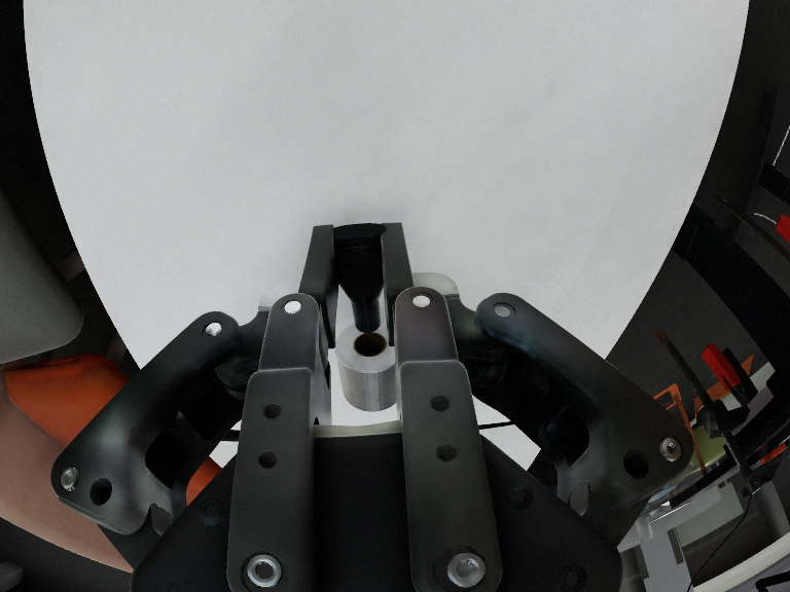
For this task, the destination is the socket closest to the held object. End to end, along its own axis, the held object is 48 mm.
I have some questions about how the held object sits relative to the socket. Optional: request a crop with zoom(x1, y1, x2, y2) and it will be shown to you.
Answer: zoom(280, 220, 470, 410)
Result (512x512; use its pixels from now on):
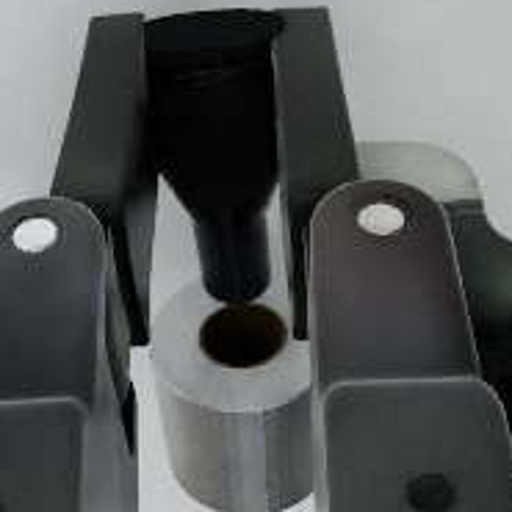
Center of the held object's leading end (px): [236, 278]
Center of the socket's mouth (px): [242, 334]
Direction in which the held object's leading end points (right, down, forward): [0.02, 0.68, 0.73]
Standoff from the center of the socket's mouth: 10 mm
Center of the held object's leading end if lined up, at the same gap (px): [239, 289]
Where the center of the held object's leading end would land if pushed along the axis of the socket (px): [239, 322]
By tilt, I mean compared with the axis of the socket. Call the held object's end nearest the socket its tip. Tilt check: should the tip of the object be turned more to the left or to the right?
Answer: left
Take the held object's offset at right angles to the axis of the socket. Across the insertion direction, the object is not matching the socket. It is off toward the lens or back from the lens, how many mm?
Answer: Back from the lens, 3 mm.
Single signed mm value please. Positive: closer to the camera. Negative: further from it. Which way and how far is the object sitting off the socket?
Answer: -3
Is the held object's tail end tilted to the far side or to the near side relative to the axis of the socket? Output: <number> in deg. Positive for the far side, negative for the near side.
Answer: -6
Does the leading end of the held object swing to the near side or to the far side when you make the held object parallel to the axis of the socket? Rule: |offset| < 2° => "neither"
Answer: Near side
